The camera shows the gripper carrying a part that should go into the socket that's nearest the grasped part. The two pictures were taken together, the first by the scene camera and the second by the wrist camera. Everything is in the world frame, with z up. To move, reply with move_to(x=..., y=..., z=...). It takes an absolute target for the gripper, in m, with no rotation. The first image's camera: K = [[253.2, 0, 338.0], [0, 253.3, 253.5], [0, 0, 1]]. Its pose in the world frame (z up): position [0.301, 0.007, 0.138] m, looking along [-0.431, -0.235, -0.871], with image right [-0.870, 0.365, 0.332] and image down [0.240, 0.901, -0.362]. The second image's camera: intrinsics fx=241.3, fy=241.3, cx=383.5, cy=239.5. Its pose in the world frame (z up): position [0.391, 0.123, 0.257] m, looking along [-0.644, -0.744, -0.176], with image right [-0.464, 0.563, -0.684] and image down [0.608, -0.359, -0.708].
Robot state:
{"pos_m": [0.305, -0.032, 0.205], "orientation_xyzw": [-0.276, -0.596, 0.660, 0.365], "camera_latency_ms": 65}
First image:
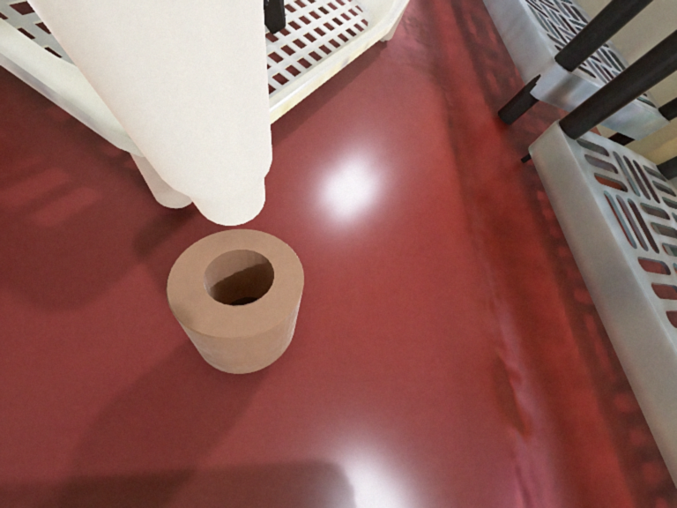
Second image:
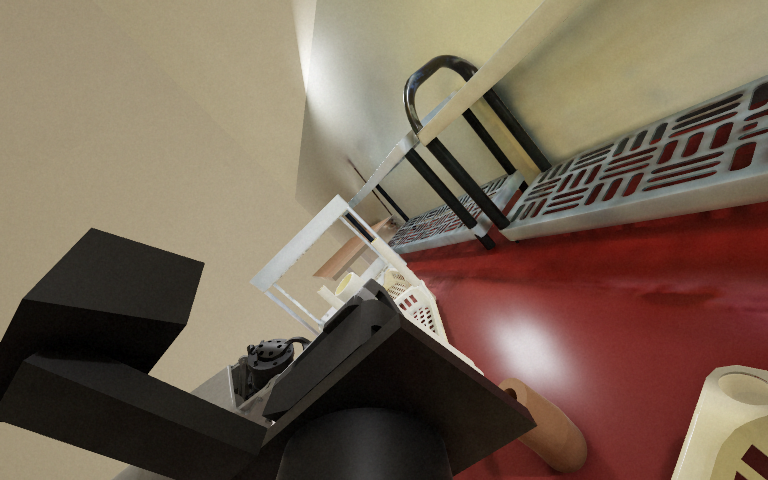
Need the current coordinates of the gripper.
[0.305, -0.032, 0.205]
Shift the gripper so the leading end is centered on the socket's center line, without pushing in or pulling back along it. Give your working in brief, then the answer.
Now at [0.305, -0.032, 0.205]
Move by [0.001, 0.002, 0.001]
x: 0.305 + 0.001 = 0.306
y: -0.032 + 0.002 = -0.030
z: 0.205 + 0.001 = 0.206
Final answer: move_to(x=0.306, y=-0.030, z=0.206)
